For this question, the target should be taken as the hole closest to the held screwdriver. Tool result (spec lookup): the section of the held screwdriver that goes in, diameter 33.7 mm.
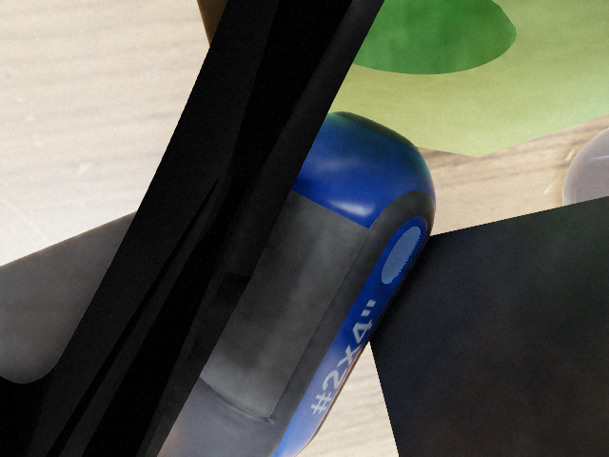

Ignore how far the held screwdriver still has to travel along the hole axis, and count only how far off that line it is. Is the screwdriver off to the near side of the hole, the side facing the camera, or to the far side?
far

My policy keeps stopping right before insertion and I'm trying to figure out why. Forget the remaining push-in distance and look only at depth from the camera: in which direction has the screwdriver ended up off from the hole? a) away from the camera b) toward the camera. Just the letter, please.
a

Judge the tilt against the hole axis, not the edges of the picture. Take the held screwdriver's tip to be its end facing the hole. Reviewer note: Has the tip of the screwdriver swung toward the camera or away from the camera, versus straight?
The tip has swung 8° toward the camera.

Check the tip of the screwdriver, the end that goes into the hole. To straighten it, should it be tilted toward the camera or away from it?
Away from it

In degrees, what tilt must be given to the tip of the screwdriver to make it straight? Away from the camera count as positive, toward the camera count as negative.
+8°

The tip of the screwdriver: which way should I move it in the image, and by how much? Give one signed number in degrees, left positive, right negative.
19°

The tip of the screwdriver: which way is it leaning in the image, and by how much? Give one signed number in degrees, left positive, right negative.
-19°

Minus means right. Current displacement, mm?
1.7 mm
